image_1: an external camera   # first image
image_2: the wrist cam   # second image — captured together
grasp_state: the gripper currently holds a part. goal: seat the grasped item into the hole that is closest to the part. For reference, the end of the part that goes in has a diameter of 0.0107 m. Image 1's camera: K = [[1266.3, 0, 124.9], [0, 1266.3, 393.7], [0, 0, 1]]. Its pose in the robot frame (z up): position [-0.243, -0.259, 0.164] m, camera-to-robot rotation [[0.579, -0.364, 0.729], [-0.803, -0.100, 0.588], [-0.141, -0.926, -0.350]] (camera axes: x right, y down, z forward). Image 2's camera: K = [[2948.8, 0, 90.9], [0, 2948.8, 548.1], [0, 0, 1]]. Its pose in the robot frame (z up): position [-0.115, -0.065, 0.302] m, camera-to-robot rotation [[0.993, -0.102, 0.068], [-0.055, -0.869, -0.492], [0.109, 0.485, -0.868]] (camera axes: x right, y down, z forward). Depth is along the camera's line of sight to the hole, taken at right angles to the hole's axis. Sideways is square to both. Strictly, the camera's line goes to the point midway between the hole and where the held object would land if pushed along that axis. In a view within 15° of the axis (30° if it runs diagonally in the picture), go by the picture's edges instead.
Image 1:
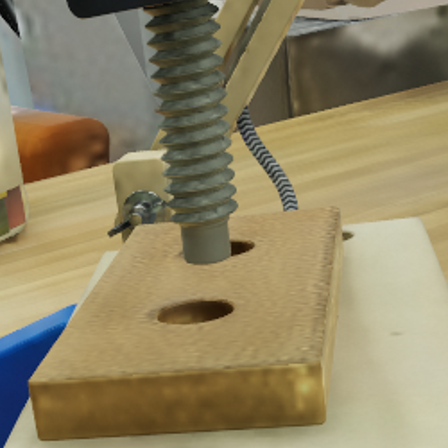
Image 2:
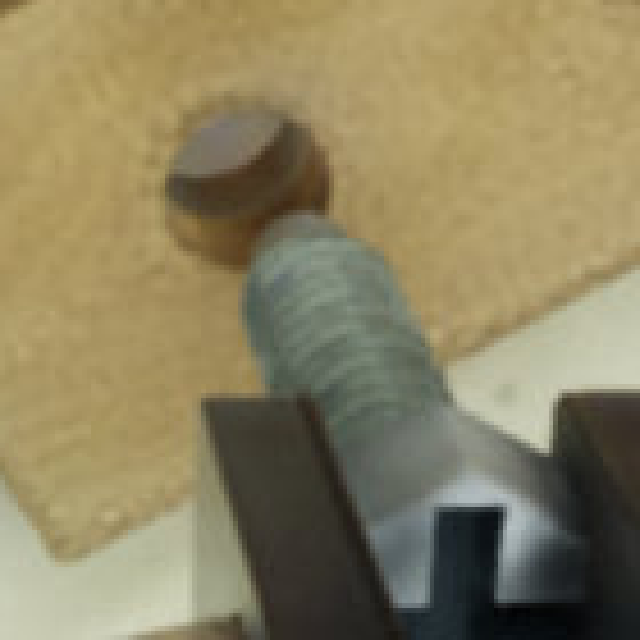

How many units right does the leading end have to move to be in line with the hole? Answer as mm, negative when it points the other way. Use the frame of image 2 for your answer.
-1.6
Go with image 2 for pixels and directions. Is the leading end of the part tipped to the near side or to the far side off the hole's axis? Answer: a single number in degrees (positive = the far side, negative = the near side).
-1
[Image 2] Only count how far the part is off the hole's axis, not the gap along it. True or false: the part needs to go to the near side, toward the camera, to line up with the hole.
True
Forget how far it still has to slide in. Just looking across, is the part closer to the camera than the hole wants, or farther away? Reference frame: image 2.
farther away
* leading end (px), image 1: (207, 259)
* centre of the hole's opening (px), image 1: (195, 311)
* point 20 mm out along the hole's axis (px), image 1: (179, 186)
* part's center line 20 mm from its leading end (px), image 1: (193, 131)
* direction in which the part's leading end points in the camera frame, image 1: [0.13, 0.92, 0.36]
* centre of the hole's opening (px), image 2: (248, 191)
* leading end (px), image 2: (300, 256)
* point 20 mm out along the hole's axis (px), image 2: (295, 305)
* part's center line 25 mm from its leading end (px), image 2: (368, 418)
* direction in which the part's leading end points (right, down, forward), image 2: [-0.11, -0.50, 0.86]
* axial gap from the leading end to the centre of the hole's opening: 7.8 mm
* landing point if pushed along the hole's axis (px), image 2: (281, 213)
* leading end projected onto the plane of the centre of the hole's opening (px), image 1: (213, 307)
